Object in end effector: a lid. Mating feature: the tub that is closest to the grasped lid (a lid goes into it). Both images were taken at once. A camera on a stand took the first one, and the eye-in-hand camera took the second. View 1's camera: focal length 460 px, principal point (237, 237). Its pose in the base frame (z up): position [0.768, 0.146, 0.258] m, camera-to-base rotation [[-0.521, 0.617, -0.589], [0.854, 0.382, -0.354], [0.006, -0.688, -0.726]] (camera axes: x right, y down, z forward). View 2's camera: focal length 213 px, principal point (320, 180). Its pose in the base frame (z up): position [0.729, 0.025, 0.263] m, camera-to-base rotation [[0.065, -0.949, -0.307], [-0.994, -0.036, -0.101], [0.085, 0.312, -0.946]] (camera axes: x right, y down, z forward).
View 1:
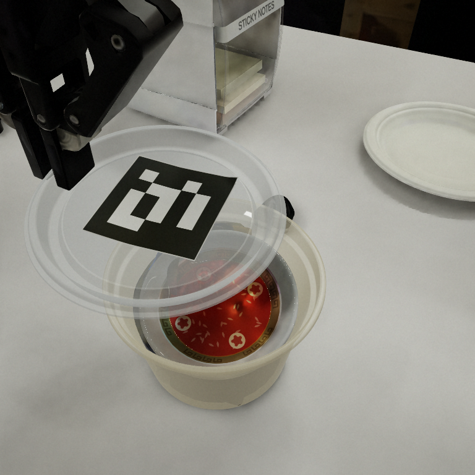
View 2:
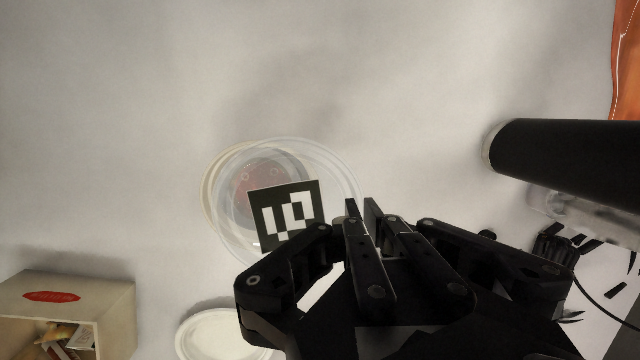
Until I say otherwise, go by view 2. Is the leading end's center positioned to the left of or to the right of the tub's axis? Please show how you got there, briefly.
Leading end at (290, 210), tub at (262, 201)
Gap along the axis ≈ 29.8 mm
Pushed straight in, it lands at (291, 196)
Its miss has a component of 26.7 px to the right
Scale that way ≈ 1.07 px/mm
Offset = 26.7 / 1.07 = 25.0 mm
Answer: right
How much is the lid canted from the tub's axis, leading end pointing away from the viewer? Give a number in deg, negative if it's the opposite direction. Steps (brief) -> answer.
If it were straight, the lid would be seen about 26° from end-on
It's seen about 25° from end-on
Its rear end leans 26 - 25 = 1° toward the viewer, so its leading end points away from the viewer
Answer: 1
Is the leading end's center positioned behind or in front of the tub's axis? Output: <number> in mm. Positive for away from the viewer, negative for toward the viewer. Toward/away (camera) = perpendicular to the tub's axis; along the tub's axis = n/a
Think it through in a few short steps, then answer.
View 2: leading end at (290, 210), tub at (262, 201)
View 1: leading end at (160, 215), tub at (214, 269)
Let g be the gap along the axis, d the offset away from view 2's camera, and s the offset to the right in view 2
s ≈ 25.0 mm
In view 2 it looks -0.6 mm out along the axis: 0.43 g + 0.89 d - 0.12 s = -0.6
In view 1 it looks 27.4 mm out along the axis: 0.64 g + 0.51 d + 0.58 s = 27.4
Solving: g = 29.3 mm, d = -11.5 mm
Answer: -11.5
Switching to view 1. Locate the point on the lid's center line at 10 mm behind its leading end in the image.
(158, 201)
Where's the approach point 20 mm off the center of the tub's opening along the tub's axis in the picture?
(213, 243)
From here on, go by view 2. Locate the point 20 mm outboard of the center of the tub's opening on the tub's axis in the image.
(258, 210)
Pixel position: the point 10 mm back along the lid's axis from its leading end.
(288, 216)
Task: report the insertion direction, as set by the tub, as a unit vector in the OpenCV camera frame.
[-0.09, -0.31, 0.95]
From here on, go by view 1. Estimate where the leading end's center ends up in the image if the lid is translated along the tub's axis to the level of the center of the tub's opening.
(166, 256)
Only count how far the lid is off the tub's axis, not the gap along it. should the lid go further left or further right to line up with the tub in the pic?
further right
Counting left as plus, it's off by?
24.3 mm
